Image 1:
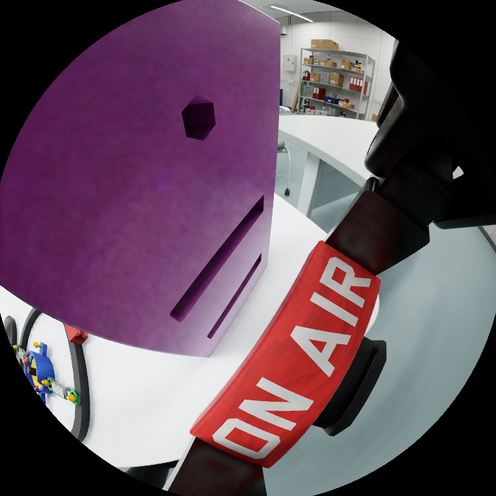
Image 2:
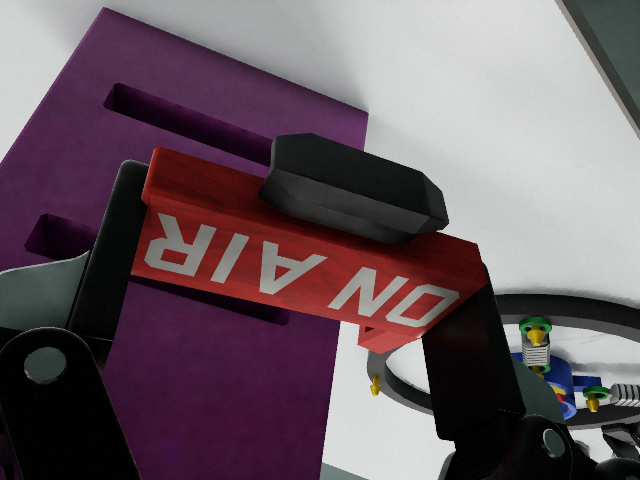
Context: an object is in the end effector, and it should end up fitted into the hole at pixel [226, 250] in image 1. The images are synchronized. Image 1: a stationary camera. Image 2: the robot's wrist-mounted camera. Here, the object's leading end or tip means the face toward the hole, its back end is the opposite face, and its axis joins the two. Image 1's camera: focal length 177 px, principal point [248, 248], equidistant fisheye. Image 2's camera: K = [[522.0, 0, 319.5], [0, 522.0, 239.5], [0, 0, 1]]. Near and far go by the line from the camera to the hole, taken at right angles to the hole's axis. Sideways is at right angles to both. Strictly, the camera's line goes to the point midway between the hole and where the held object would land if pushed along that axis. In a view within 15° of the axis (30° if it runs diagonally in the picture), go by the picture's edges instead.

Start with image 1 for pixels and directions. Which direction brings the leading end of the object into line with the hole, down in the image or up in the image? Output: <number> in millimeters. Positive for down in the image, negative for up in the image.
-23

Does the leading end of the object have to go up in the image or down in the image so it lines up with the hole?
up

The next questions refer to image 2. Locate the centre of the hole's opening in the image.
[168, 271]

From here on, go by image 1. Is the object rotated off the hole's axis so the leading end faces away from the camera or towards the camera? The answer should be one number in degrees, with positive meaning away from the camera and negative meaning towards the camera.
-7

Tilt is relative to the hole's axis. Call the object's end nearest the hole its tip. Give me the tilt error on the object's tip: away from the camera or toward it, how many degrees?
Toward the camera, 7°

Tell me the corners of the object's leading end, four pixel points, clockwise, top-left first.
[321, 236], [186, 434], [196, 417], [309, 252]

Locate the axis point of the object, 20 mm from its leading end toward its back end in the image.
[314, 370]

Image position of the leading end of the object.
[259, 340]

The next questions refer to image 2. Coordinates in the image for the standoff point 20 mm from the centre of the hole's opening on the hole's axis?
[178, 237]

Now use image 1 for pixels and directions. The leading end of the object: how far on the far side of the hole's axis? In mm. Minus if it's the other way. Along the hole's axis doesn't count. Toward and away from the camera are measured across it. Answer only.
-20

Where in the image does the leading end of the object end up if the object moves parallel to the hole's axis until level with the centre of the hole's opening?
[177, 290]

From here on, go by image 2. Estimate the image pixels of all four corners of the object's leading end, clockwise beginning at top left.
[130, 230], [414, 300], [420, 341], [118, 275]

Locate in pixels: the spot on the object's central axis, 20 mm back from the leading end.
[321, 241]

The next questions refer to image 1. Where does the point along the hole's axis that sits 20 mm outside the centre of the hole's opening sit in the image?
[266, 269]

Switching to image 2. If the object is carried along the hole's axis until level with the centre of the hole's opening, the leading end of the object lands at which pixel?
[253, 334]

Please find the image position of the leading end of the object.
[286, 289]

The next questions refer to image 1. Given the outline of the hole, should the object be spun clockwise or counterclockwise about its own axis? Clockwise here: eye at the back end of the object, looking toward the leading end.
clockwise

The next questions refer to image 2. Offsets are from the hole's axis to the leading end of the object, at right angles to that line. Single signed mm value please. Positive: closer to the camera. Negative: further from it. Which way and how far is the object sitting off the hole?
7
